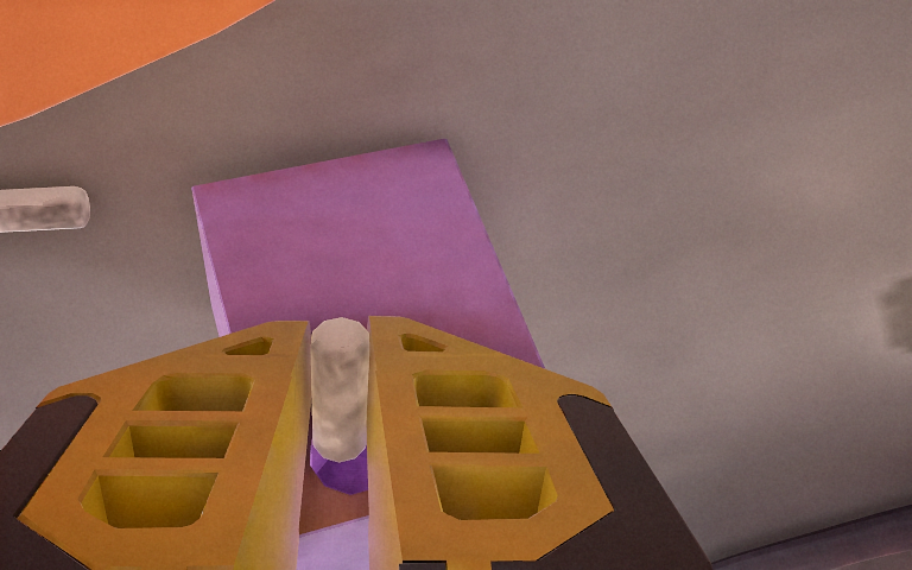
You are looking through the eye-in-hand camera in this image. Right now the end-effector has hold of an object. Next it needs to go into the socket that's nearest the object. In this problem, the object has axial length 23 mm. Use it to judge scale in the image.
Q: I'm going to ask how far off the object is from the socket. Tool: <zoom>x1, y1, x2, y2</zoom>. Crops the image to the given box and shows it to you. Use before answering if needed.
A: <zoom>190, 290, 470, 570</zoom>
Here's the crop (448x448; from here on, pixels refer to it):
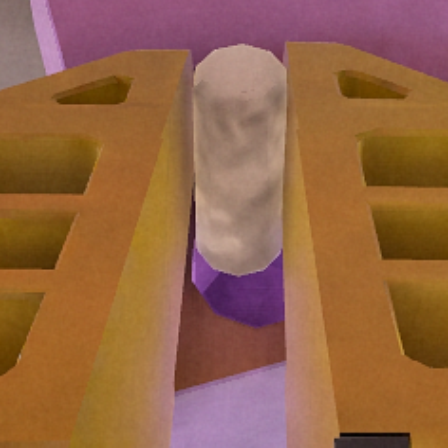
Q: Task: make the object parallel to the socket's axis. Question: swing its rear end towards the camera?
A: Yes
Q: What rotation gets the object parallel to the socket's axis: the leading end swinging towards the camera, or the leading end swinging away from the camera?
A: Away
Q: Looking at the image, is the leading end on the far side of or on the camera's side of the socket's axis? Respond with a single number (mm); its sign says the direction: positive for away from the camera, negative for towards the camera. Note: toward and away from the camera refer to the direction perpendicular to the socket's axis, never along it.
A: 0
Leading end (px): [240, 247]
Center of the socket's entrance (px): [258, 262]
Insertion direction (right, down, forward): [-0.10, 0.55, 0.83]
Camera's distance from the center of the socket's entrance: 15.8 cm
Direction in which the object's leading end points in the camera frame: [-0.08, 0.72, 0.69]
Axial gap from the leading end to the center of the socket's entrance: 2 mm
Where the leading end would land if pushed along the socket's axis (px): [239, 257]
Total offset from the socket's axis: 2 mm
